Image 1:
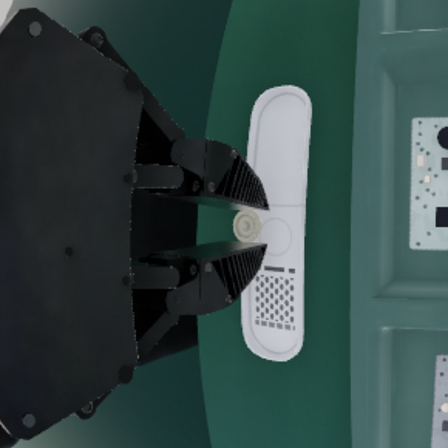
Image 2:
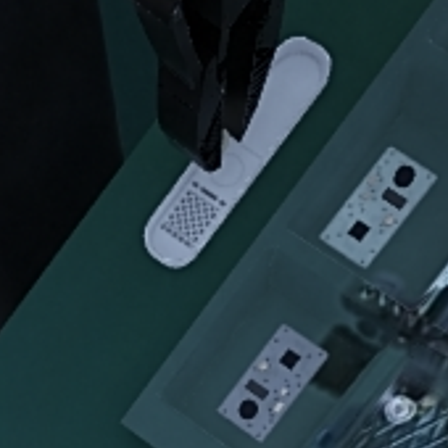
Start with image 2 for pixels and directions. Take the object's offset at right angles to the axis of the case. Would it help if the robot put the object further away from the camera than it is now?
No
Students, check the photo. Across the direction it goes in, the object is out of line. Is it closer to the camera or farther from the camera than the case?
Farther
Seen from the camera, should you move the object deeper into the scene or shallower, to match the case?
Shallower
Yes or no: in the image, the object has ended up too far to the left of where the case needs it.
Yes
